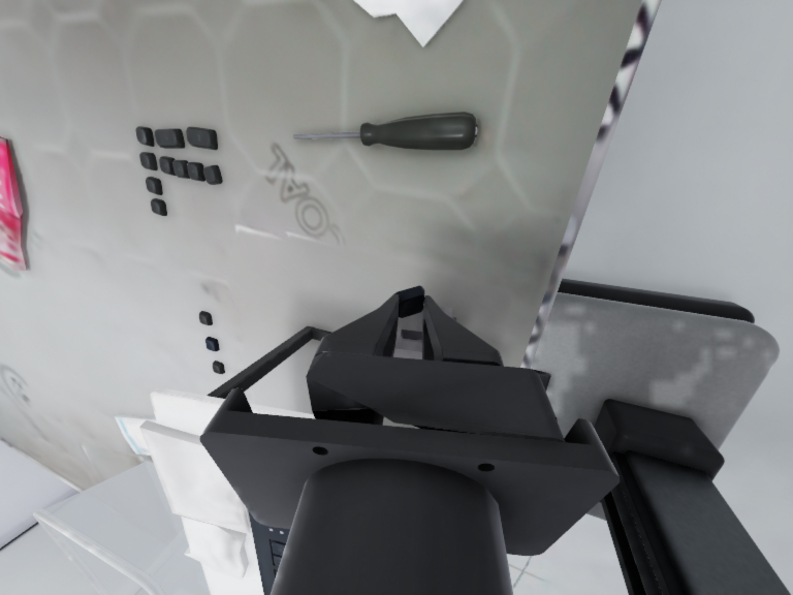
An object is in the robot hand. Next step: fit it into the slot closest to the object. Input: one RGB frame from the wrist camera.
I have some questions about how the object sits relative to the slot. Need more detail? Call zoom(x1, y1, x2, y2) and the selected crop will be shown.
zoom(360, 260, 470, 370)
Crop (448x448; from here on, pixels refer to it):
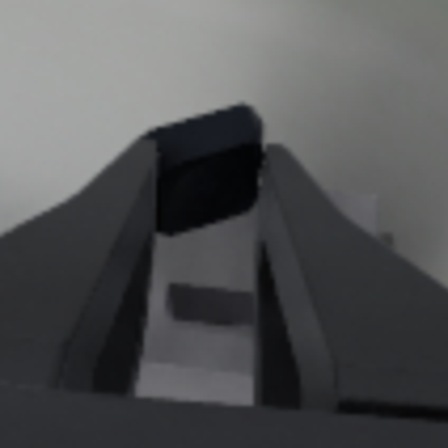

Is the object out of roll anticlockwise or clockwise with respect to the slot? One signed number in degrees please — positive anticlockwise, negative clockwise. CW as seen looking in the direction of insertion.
32.5

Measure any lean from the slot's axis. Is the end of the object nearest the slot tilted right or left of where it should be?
left

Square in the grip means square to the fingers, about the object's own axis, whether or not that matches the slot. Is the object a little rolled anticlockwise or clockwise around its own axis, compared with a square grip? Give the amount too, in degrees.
Anticlockwise, 26.6 deg

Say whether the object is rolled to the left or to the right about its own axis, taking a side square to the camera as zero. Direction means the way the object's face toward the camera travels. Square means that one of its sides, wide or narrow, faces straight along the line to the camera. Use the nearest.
Right

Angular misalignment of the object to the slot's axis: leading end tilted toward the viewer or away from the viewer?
Toward

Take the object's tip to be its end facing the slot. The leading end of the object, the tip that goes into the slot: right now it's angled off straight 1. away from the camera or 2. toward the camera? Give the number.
2

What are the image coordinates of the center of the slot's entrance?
(219, 306)

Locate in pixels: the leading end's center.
(200, 215)

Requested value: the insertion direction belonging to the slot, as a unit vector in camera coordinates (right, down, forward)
[0.08, 0.61, 0.79]

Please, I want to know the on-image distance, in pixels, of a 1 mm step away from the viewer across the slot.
5.2

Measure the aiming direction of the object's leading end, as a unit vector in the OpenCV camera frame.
[-0.01, 0.66, 0.75]

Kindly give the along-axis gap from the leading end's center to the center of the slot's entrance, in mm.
26.9 mm

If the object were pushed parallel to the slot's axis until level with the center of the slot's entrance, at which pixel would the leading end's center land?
(208, 307)

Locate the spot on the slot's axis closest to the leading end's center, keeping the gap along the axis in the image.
(212, 215)

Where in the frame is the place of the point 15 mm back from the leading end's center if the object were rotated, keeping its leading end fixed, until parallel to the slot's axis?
(195, 154)

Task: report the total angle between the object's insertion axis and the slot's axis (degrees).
6.5 deg
